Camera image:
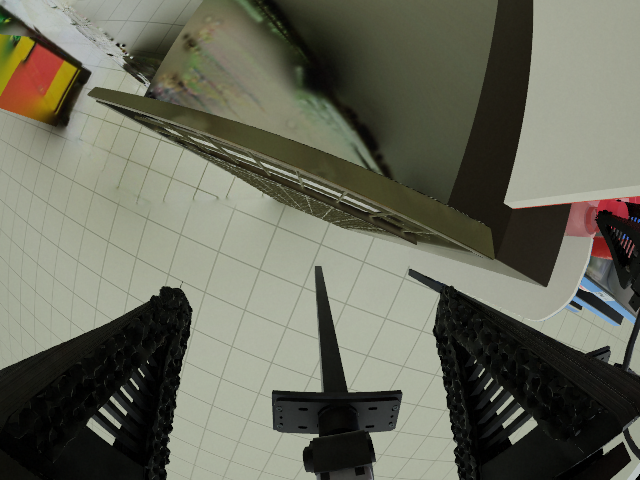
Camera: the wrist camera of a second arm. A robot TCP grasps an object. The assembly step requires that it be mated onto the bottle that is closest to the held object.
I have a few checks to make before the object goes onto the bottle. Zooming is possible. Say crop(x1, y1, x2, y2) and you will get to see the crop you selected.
crop(540, 160, 640, 260)
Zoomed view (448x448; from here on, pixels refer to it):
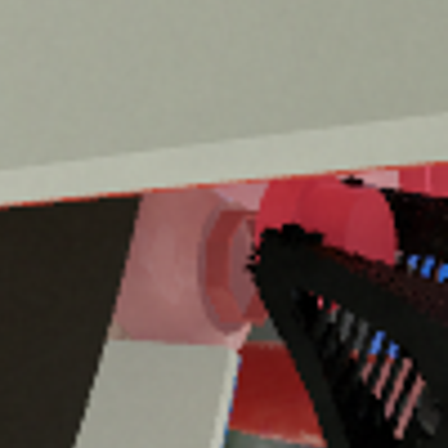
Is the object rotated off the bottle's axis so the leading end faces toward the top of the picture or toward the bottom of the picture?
Up
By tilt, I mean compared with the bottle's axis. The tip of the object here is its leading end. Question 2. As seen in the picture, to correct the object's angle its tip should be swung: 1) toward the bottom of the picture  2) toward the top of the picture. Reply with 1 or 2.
1
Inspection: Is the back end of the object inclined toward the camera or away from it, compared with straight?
The back end is inclined 3.8° toward the camera.
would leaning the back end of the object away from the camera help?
yes
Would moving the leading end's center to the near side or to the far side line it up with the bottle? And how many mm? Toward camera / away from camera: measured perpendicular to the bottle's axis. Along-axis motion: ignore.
Hard to tell from this view: somewhere between 2.0 mm to the near side and 9.0 mm to the far side. A closer look or another angle would help.
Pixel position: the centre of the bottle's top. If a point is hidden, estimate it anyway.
[255, 267]
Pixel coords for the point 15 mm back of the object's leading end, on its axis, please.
[336, 245]
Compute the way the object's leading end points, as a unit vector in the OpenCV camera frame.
[0.04, -0.14, 0.99]
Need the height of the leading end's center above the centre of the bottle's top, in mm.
14.5
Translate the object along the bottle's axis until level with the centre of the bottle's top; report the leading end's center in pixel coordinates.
[250, 240]
